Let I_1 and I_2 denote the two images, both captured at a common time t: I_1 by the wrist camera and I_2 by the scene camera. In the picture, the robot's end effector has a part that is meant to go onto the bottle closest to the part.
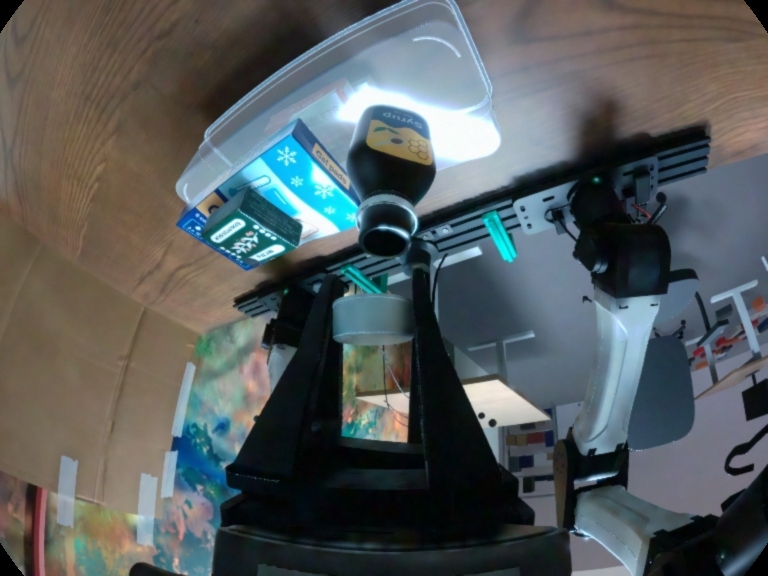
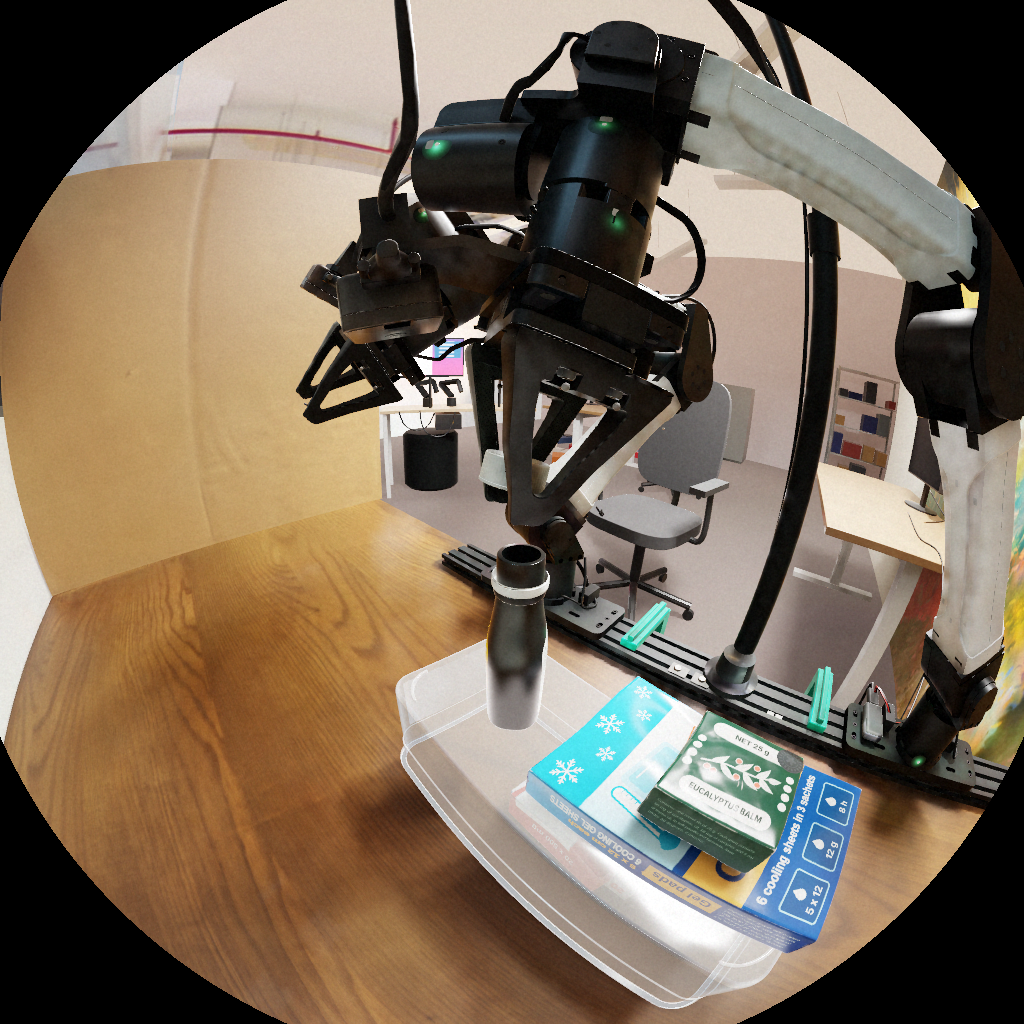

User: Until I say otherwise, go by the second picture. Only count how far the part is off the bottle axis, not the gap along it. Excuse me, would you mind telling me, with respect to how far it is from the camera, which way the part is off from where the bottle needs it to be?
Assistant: Too near the camera
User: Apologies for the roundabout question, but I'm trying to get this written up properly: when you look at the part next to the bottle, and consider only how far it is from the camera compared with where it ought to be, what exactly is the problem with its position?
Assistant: It's too close to the camera
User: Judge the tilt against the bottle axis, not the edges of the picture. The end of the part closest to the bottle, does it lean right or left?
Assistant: It leans left.
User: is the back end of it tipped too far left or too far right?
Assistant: right
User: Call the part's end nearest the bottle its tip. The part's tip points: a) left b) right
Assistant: a
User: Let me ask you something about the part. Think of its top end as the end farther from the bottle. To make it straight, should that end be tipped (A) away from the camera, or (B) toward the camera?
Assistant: B
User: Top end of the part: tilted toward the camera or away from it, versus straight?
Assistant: Away
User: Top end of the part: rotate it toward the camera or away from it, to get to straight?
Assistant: Toward
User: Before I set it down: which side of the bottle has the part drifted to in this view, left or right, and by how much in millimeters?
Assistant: Left, 6 millimeters
